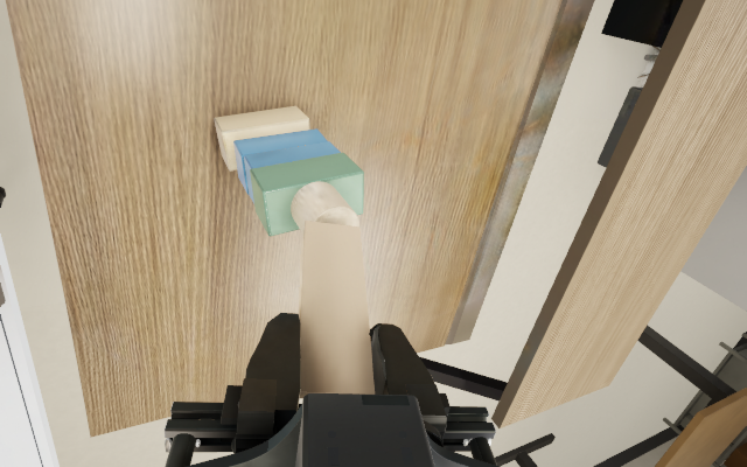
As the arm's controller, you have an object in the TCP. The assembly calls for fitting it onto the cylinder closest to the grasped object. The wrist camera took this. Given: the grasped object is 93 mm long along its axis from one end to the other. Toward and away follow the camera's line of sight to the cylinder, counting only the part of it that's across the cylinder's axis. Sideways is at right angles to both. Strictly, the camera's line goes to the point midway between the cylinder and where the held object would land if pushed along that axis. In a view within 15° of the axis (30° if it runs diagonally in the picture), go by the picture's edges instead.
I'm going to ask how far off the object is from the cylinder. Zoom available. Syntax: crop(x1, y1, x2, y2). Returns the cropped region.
crop(230, 150, 510, 430)
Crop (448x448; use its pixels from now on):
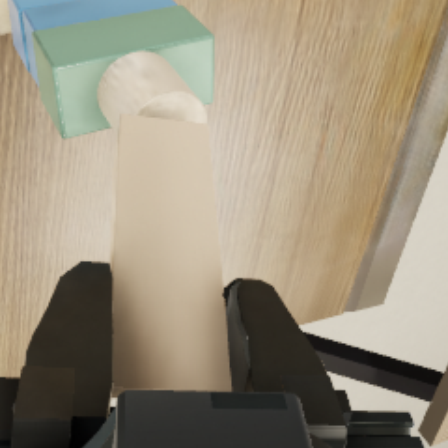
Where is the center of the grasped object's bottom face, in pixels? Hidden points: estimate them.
(160, 142)
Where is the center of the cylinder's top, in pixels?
(169, 131)
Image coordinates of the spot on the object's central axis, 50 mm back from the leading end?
(165, 253)
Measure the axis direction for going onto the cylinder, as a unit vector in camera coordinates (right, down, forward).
[-0.45, -0.51, 0.73]
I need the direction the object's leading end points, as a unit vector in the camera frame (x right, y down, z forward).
[-0.10, -0.57, 0.81]
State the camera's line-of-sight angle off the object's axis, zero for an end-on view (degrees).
35.5°
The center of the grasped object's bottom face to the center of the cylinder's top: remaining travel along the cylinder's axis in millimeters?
8.3 mm
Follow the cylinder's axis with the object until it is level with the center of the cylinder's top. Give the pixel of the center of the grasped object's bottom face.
(150, 129)
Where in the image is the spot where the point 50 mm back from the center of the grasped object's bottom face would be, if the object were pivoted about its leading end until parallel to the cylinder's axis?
(230, 239)
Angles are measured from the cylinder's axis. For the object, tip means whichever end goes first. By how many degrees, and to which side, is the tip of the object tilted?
18.3° to the right
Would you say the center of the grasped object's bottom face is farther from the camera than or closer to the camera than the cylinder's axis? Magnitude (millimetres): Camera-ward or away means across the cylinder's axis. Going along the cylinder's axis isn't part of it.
closer, 5.6 mm
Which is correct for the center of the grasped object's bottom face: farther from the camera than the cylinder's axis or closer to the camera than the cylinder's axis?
closer
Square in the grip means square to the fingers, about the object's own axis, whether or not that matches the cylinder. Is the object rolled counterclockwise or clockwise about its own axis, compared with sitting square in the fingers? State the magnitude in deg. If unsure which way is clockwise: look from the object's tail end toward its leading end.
clockwise, 1.3°
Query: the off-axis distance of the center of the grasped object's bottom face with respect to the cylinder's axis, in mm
7.1 mm
